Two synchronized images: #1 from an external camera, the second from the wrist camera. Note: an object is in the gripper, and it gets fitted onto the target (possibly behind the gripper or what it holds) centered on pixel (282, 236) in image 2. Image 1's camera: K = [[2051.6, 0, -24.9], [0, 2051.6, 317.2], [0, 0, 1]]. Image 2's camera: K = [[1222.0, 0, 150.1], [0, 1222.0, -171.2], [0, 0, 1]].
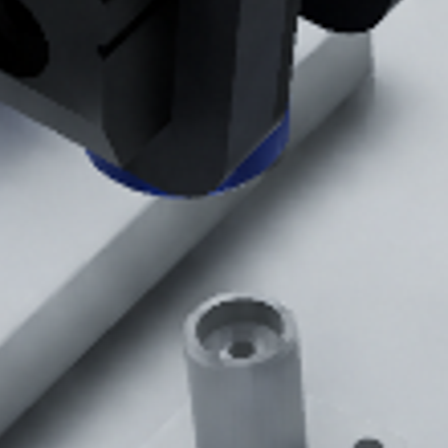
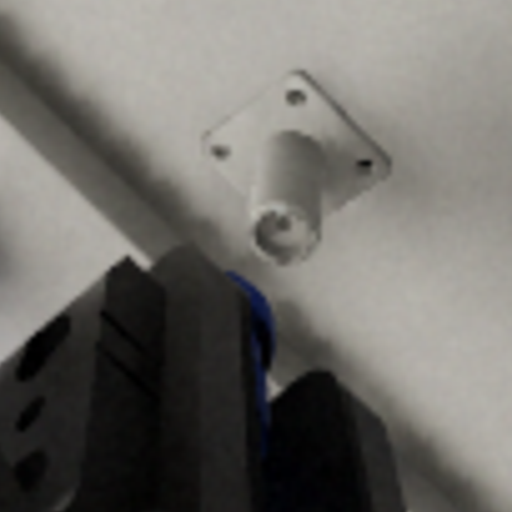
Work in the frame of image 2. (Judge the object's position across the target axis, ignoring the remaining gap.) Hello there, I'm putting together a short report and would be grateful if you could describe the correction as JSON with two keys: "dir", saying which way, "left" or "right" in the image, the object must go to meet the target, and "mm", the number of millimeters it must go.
{"dir": "right", "mm": 6.4}

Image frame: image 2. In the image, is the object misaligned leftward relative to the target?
Yes

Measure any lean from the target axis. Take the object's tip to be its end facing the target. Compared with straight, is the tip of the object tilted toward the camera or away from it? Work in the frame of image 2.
The tip is tilted 3° away from the camera.

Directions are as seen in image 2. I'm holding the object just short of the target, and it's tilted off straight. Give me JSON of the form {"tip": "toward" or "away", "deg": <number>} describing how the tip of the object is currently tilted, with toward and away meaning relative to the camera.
{"tip": "away", "deg": 3}

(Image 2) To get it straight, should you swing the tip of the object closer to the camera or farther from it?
closer

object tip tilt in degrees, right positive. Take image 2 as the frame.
-4

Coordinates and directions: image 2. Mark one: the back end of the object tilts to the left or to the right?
right

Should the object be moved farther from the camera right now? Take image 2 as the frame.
No

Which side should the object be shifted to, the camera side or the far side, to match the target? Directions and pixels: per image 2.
The camera side, 2.4 mm.
